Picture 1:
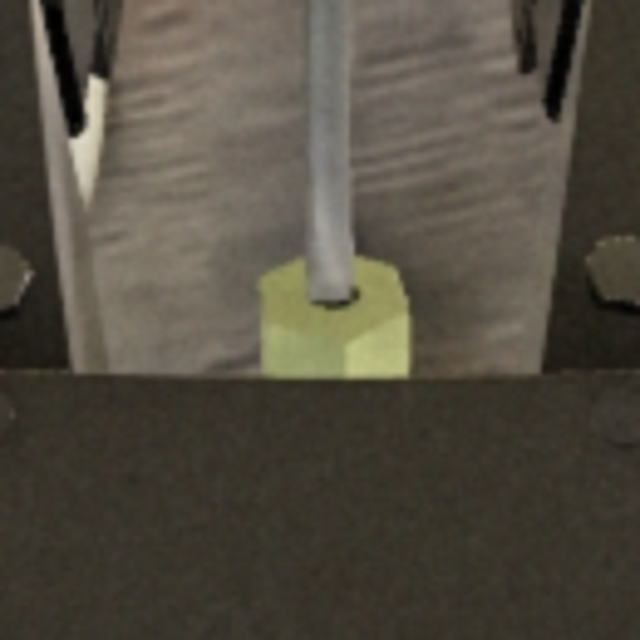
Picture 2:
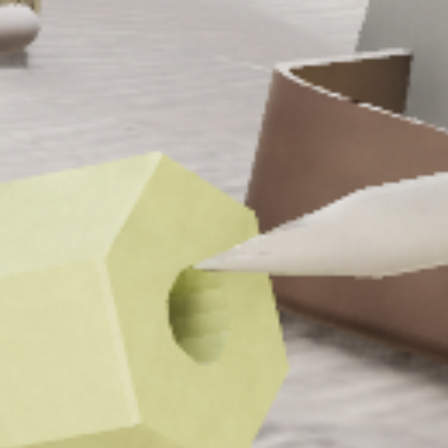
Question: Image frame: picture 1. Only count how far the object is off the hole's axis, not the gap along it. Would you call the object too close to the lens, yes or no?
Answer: Yes
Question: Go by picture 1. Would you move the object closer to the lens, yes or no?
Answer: No
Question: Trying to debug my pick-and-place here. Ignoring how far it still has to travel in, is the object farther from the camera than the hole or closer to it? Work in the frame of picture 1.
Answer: Closer
